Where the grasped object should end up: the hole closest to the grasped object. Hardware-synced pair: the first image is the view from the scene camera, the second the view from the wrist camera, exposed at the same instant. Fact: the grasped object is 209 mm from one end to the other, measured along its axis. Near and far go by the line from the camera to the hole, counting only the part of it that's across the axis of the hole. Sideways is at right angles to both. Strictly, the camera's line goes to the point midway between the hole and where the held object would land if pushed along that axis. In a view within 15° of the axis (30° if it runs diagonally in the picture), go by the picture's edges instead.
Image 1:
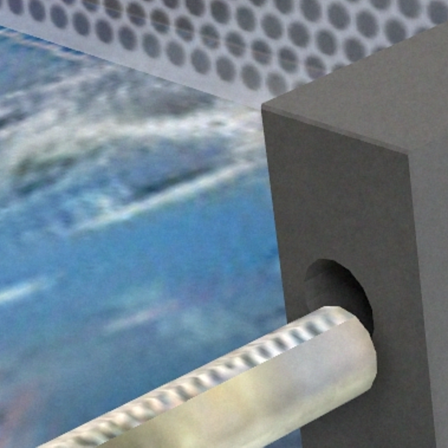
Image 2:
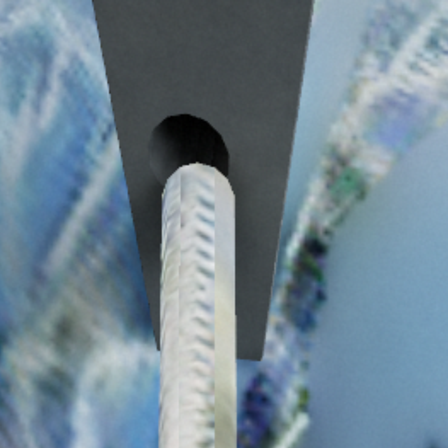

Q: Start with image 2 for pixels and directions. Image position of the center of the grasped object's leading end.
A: x=198, y=203

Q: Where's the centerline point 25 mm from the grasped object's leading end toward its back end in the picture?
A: x=198, y=292

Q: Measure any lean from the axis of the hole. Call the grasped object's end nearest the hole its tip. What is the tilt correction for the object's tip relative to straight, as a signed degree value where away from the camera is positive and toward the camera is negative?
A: -7°

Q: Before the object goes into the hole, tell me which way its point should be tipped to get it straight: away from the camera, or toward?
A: Toward

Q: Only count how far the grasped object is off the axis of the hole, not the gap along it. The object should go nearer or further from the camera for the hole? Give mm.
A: Nearer, 7.5 mm.

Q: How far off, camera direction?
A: 7.5 mm too far from the camera.

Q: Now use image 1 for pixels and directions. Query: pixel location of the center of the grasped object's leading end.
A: x=342, y=350

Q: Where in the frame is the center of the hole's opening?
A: x=338, y=305

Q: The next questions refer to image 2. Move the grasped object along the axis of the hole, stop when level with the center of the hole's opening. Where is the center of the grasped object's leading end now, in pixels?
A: x=199, y=194

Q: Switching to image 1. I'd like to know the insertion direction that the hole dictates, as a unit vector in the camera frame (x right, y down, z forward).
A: [0.74, -0.34, 0.58]

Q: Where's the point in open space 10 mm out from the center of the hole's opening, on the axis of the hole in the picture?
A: x=300, y=325

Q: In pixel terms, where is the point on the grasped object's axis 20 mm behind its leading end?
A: x=272, y=386

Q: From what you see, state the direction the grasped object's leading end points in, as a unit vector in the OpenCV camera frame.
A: [0.66, -0.27, 0.70]

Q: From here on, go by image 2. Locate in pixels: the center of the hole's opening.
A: x=188, y=160

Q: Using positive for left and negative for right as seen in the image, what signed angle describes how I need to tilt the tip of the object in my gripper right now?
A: -6°

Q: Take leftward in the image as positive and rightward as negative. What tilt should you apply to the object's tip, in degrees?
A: -6°

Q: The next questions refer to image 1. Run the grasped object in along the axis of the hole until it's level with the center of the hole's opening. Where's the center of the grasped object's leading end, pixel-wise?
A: x=350, y=346

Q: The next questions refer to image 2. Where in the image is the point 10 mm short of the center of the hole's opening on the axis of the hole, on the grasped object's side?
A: x=183, y=201

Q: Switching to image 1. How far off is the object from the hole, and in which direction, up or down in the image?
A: 7.9 mm down

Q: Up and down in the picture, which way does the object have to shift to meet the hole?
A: Up
